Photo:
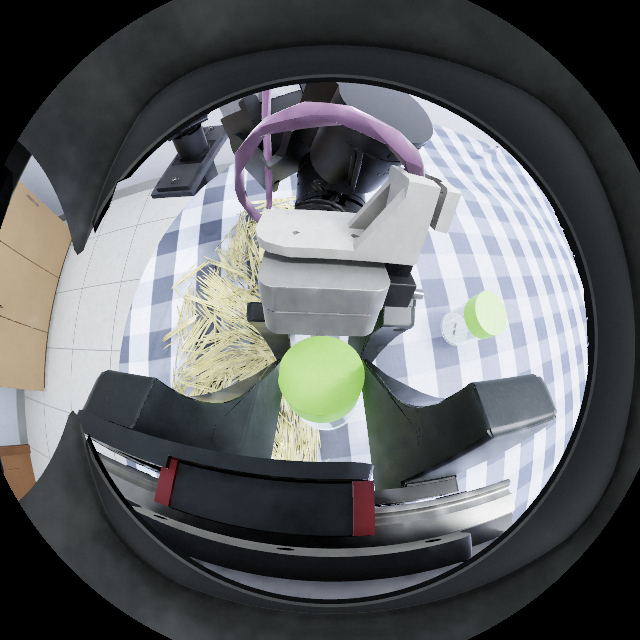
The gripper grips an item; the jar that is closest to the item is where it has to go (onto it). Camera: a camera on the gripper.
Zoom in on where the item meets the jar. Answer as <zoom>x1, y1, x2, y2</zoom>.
<zoom>250, 300, 410, 460</zoom>
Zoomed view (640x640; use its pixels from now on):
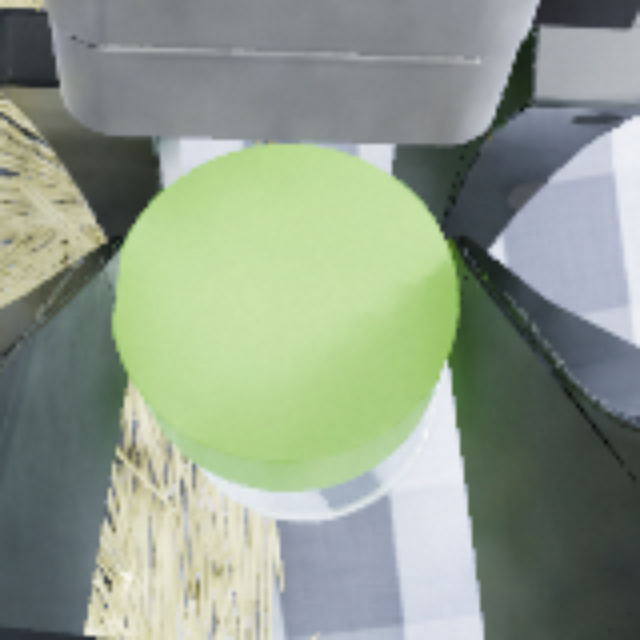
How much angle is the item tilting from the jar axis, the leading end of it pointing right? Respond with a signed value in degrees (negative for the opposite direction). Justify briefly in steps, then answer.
Leading end at x=288, y=343
20 mm back along its center line: x=284, y=295
If it were straight, that would be at x=298, y=344
The difference has a component of 13.9 px left
At about 7.05 px/mm, that's 13.9 / 7.05 = 2.0 mm
Its tail end leans asin(2.0 / 20) = 6° that way, so its leading end points right
=> 6
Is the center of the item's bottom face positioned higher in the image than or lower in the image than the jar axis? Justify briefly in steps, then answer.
Leading end at x=288, y=343, jar at x=309, y=392
Gap along the axis ≈ 9.8 mm
Pushed straight on, it lands at x=283, y=342
Its miss has a component of 50.4 px up in the image
Scale that way ≈ 5.78 px/mm
Offset = 50.4 / 5.78 = 8.7 mm
=> Higher
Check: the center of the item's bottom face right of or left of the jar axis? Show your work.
Leading end at x=288, y=343, jar at x=309, y=392
Gap along the axis ≈ 9.8 mm
Pushed straight on, it lands at x=283, y=342
Its miss has a component of 25.5 px left
Scale that way ≈ 5.84 px/mm
Offset = 25.5 / 5.84 = 4.4 mm
=> Left
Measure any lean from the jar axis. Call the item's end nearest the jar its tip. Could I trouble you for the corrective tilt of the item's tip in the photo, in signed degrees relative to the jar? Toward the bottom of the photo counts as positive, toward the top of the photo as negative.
-21°
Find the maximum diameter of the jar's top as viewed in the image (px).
267 px
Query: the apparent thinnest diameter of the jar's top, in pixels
258 px
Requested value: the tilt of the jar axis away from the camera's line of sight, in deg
7°
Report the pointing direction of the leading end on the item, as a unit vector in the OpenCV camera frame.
[0.04, 0.58, 0.81]
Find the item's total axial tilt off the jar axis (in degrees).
22°
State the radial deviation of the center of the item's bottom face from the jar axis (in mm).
9.8 mm
